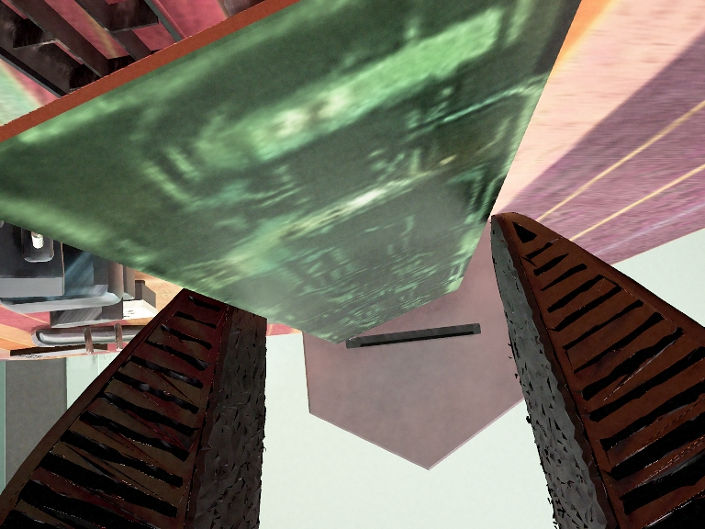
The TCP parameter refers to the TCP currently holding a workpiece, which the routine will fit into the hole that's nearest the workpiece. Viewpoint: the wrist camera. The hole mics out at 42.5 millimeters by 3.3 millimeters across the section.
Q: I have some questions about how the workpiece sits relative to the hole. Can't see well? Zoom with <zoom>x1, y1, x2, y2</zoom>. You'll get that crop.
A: <zoom>250, 170, 560, 480</zoom>
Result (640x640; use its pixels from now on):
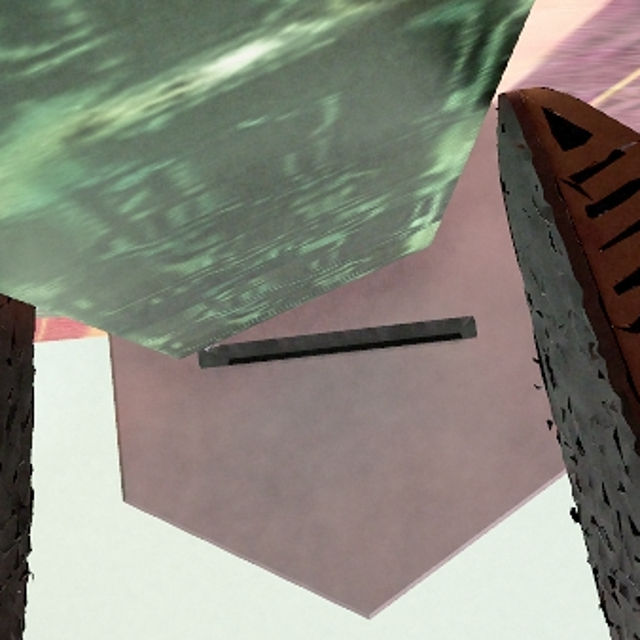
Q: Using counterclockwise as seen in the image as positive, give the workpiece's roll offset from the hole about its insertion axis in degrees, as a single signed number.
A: 17.9
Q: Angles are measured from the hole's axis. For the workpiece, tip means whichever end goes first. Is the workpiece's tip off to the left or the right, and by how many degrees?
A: The left, 1.6°
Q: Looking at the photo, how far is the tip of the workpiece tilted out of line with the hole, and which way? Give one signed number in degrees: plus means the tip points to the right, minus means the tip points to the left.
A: -1.6°
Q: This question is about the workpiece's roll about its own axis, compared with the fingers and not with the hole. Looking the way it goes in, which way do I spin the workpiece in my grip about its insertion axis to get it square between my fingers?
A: Clockwise
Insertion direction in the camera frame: [0.14, 0.18, 0.97]
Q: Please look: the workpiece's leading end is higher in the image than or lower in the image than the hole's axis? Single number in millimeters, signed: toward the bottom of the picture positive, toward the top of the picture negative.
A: -6
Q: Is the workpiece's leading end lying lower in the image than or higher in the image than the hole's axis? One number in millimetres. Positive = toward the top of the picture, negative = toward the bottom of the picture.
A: 6
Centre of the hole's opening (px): (335, 342)
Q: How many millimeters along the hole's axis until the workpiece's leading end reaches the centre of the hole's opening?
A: Hard to tell when looking along the axis: about 7 to 27 mm. A look from the side would settle it.
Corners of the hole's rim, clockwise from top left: (197, 347), (474, 315), (477, 337), (199, 369)
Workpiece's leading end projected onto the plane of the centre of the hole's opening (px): (307, 305)
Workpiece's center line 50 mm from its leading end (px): (283, 252)
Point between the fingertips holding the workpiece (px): (252, 130)
